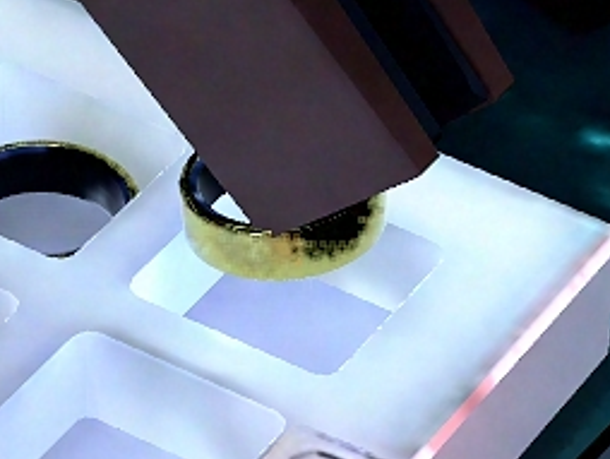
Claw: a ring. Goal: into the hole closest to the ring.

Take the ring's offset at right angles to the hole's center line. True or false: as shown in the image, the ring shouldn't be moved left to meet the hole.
True
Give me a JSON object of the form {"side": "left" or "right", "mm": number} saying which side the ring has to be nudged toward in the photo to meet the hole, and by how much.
{"side": "right", "mm": 1}
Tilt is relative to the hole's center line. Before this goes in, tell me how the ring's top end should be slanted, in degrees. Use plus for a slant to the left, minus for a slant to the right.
-7.7°
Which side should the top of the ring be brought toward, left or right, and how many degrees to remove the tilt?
Right, 7.7°
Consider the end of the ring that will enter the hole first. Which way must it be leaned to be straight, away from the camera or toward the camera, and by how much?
Away from the camera, 4.1°
